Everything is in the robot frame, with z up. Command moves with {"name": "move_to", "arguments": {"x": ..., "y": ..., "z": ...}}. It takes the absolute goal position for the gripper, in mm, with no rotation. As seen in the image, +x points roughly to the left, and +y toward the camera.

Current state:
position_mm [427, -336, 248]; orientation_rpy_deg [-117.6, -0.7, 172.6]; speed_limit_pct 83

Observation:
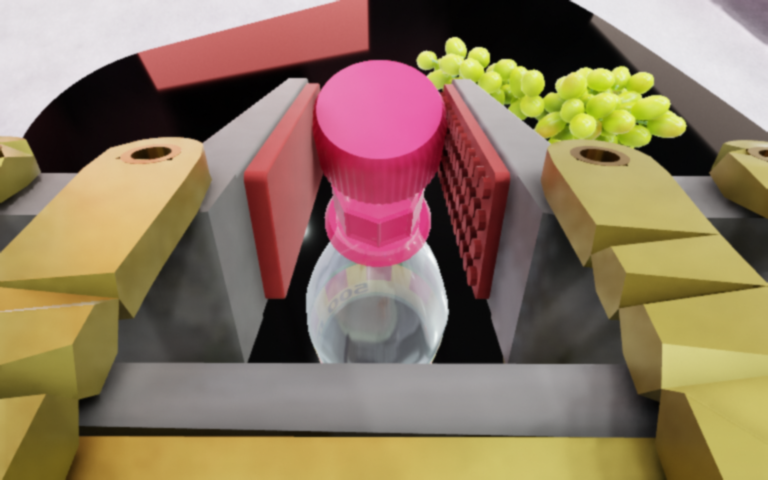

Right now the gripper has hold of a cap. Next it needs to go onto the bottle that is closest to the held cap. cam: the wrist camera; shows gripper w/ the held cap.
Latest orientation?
[-117.6, -0.7, 172.6]
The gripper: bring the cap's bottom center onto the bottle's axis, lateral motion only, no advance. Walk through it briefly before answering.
Now at [427, -336, 248]
Move by [1, 2, 0]
x: 427 + 1 = 428
y: -336 + 2 = -334
z: 248 + 0 = 248
Answer: {"name": "move_to", "arguments": {"x": 428, "y": -334, "z": 248}}
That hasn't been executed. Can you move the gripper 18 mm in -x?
{"name": "move_to", "arguments": {"x": 409, "y": -336, "z": 248}}
